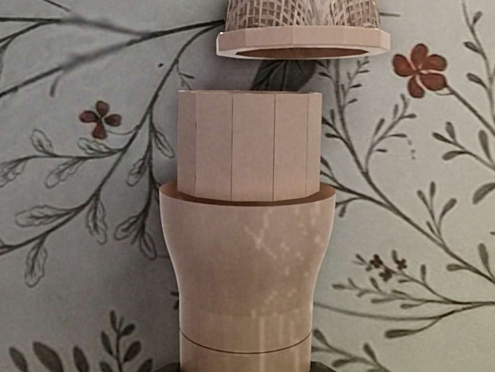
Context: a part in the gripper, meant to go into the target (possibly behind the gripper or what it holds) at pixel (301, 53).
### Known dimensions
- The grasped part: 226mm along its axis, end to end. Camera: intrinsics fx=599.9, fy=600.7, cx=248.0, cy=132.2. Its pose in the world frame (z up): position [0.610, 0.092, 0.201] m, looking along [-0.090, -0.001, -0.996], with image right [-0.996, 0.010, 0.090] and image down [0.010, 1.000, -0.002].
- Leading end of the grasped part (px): (249, 91)
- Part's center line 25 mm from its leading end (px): (247, 188)
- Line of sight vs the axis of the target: 85°
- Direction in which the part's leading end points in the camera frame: [0.02, -1.00, -0.09]
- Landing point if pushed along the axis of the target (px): (249, 45)
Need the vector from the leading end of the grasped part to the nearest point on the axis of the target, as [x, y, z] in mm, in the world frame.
[-17.7, -1.2, -23.1]
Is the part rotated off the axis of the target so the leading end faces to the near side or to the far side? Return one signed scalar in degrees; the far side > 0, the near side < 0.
-2
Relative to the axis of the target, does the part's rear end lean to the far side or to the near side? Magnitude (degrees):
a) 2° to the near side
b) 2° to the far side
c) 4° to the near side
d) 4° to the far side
b
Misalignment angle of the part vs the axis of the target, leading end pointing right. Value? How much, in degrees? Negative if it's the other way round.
1
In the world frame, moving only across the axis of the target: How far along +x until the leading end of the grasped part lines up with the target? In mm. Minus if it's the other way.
-18
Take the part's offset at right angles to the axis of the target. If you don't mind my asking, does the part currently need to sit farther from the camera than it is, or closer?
farther
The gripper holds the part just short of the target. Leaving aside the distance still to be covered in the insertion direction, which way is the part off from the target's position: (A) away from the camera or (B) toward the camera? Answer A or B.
B
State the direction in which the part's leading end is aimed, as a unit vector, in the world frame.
[-0.02, -1.00, 0.09]
